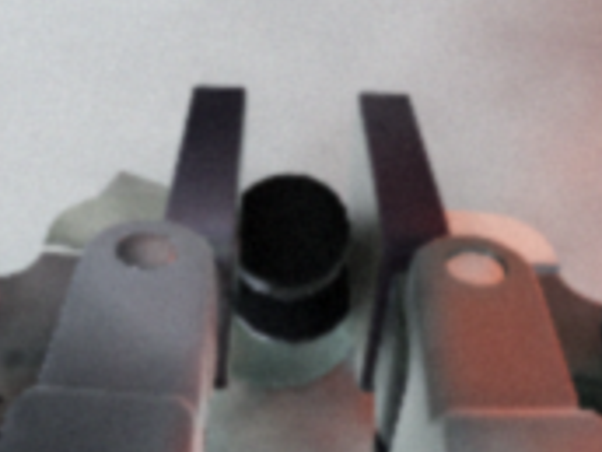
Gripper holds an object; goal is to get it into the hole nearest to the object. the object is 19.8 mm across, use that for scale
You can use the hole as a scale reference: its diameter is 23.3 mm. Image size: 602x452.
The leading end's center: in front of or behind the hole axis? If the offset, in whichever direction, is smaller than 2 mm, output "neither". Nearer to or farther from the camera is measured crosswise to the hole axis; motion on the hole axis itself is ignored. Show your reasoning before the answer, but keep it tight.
Leading end at (292, 284), hole at (280, 321)
Gap along the axis ≈ 3.8 mm
Pushed straight in, it lands at (294, 299)
Its miss has a component of 20.4 px away from the viewer
Scale that way ≈ 5.2 px/mm
Offset = 20.4 / 5.2 = 3.9 mm
=> Behind

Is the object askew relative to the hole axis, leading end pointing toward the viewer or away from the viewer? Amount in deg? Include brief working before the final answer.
If it were straight, the object would be seen about 38° from end-on
It's seen about 19° from end-on
Its top leans 38 - 19 = 19° toward the viewer, so its leading end points away from the viewer
=> Away, 19°

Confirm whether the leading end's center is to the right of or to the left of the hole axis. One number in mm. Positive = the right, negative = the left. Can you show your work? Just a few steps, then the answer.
Leading end at (292, 284), hole at (280, 321)
Gap along the axis ≈ 3.8 mm
Pushed straight in, it lands at (294, 299)
Its miss has a component of 16.6 px to the right
Scale that way ≈ 6.58 px/mm
Offset = 16.6 / 6.58 = 2.5 mm
=> 2.5

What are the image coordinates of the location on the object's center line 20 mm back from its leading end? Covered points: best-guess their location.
(288, 232)

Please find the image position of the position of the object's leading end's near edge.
(300, 347)

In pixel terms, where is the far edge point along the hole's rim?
(273, 263)

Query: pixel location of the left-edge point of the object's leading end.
(226, 292)

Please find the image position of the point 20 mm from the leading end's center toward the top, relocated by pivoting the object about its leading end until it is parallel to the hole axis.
(281, 192)
